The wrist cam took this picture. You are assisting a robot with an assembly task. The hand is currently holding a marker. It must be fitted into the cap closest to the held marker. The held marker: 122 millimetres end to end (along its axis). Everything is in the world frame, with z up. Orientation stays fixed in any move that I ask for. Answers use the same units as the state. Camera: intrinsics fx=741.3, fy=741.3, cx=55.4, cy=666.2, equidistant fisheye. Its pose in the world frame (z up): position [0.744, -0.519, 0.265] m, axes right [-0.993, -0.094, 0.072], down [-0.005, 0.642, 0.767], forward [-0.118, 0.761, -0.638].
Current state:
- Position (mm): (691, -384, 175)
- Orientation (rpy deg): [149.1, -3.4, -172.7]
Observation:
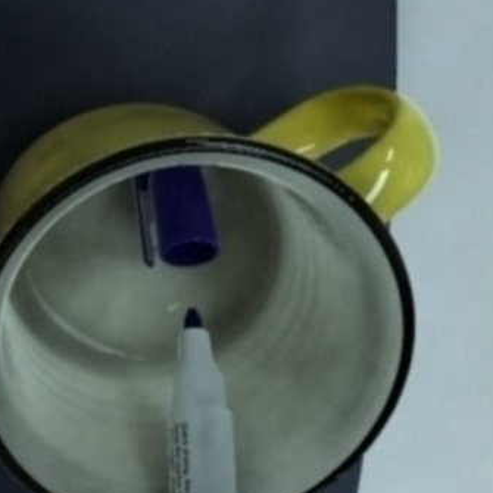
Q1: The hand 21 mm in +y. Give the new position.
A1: (691, -363, 175)

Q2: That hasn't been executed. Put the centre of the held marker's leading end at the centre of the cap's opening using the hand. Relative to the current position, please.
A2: (-1, -9, -15)
